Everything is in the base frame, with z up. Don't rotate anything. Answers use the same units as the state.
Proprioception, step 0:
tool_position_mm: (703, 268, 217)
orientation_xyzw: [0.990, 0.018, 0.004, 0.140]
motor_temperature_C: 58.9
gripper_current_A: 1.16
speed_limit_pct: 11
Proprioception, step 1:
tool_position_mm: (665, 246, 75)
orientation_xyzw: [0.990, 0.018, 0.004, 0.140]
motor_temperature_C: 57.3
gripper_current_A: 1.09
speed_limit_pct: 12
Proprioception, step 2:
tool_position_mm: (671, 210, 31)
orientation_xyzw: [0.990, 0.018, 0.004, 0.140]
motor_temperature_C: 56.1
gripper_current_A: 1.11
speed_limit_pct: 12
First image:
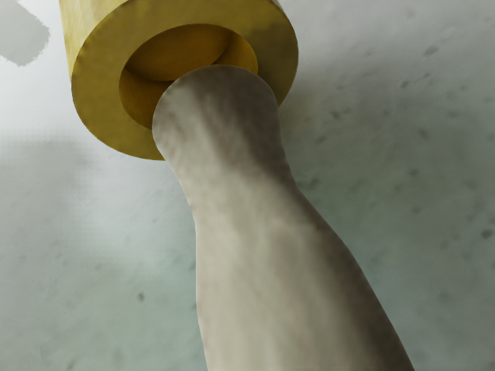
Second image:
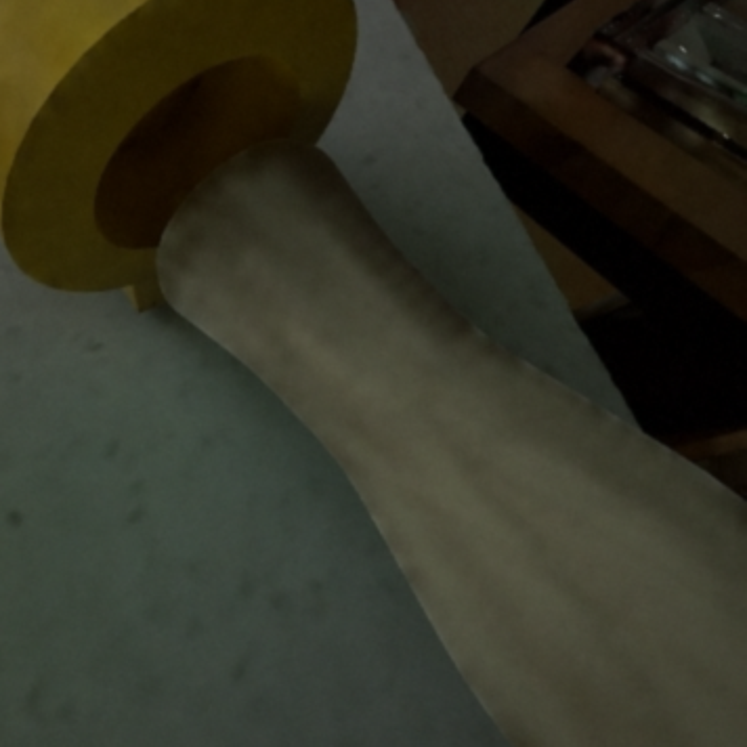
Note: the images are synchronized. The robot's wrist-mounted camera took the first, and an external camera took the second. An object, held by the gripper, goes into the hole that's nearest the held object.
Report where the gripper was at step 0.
(703, 268, 217)

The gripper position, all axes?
(671, 210, 31)
